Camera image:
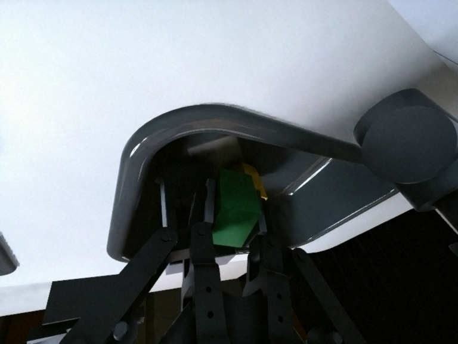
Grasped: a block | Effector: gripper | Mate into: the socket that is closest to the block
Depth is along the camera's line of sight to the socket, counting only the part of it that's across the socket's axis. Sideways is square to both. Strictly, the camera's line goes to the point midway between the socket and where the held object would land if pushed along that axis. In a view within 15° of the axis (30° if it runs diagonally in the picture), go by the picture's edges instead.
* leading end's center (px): (222, 223)
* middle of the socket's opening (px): (195, 221)
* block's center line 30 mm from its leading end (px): (235, 195)
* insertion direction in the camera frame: [-0.32, 0.63, 0.71]
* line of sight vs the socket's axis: 29°
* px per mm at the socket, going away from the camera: 1.2
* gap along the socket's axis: 8.1 mm
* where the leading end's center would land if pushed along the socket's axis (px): (219, 227)
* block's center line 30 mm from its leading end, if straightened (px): (235, 203)

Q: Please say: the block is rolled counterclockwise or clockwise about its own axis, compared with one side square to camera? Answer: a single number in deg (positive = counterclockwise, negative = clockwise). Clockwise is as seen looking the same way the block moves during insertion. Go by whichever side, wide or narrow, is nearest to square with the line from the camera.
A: 23

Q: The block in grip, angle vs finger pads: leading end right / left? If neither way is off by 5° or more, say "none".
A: none

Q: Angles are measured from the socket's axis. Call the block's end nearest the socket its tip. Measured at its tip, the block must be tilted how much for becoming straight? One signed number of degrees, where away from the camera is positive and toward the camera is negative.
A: +11°

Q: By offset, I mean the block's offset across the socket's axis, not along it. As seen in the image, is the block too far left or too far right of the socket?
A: Too far right

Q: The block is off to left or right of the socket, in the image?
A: Right

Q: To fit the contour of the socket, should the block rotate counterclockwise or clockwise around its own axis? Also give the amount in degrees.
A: counterclockwise, 14°
